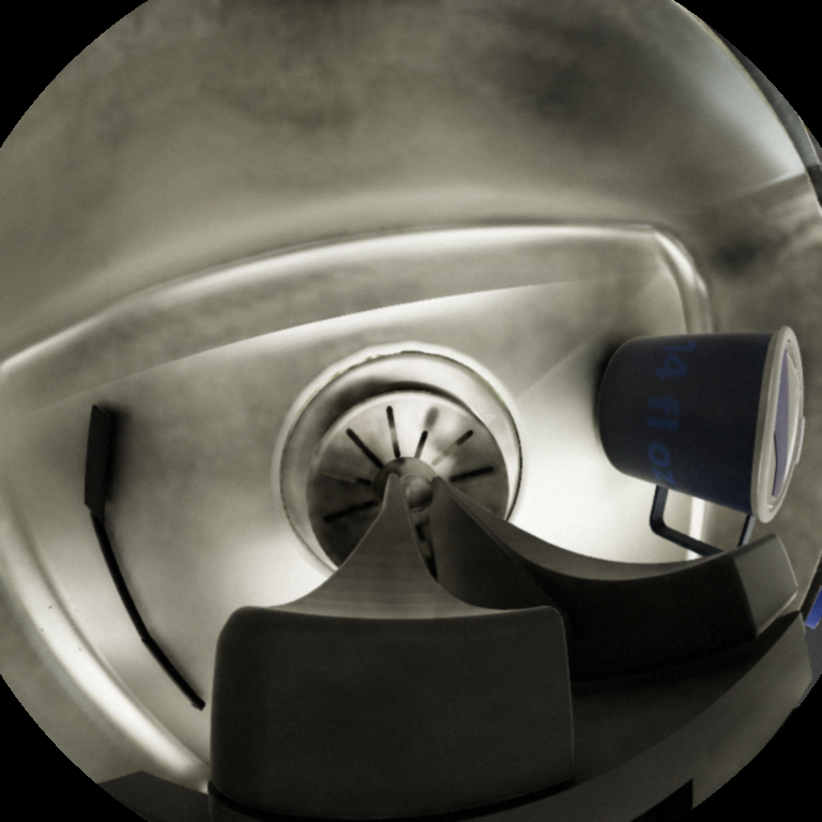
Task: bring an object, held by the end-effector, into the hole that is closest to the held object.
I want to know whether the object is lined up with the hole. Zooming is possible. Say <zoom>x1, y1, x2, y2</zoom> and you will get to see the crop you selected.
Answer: <zoom>100, 240, 610, 750</zoom>
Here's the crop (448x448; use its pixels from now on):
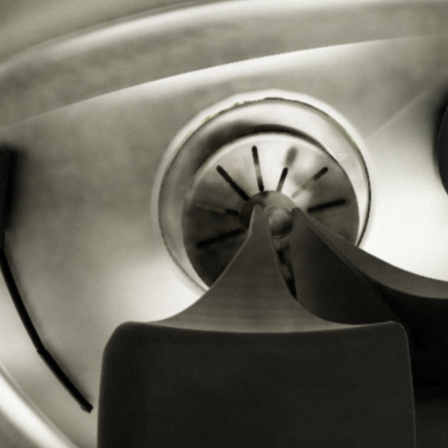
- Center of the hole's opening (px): (274, 212)
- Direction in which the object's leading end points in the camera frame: [-0.20, 0.14, 0.97]
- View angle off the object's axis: 12 deg
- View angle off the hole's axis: 22 deg
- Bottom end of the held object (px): (268, 220)

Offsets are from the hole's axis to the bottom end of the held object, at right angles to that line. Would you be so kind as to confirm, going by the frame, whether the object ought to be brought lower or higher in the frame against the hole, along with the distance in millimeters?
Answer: Higher, 2.2 mm

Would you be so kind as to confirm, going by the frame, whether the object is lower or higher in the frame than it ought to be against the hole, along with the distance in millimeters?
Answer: Lower, 2.2 mm

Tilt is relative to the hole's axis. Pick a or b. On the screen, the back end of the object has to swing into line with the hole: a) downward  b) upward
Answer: a

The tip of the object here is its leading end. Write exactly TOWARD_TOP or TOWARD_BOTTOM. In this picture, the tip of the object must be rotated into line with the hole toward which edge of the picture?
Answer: TOWARD_TOP
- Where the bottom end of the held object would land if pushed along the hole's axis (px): (266, 217)
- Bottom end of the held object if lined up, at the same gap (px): (277, 215)
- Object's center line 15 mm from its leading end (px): (275, 223)
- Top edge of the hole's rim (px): (274, 93)
